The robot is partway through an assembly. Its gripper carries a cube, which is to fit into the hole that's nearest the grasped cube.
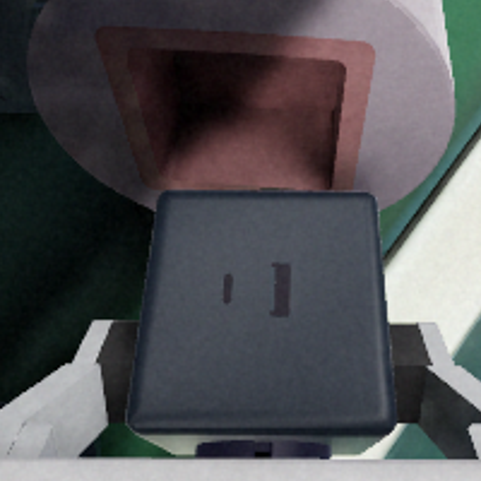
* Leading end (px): (269, 230)
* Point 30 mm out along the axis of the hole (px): (225, 214)
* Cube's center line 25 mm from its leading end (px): (267, 313)
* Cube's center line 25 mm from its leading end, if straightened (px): (260, 309)
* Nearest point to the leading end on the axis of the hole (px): (230, 187)
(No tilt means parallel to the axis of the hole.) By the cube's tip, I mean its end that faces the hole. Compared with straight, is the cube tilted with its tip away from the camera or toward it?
It's tilted with its tip toward the camera.
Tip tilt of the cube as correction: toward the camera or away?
As correction, the tip should be tilted 6° away from the camera.
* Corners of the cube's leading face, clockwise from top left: (162, 184), (373, 186), (351, 264), (190, 263)
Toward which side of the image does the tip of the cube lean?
Left
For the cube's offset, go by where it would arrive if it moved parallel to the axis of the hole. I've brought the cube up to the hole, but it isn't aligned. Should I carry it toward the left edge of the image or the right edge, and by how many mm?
The left edge, 12.9 mm
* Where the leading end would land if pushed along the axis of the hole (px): (276, 173)
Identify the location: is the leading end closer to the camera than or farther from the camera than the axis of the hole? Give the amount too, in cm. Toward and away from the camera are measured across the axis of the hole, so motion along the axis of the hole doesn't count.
1.96 cm farther
